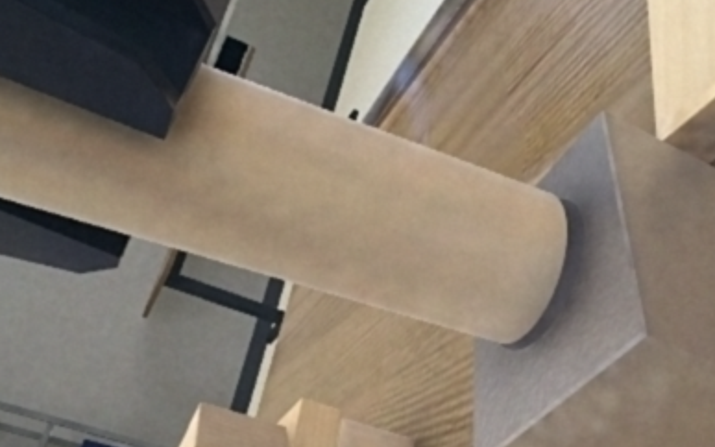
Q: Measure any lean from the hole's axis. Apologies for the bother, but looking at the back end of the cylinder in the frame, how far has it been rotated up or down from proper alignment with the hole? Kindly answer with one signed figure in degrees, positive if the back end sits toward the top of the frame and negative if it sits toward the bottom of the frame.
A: -3.6°
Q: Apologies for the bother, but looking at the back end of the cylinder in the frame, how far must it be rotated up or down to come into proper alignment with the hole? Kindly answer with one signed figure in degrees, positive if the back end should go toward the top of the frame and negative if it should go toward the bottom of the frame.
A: +3.6°
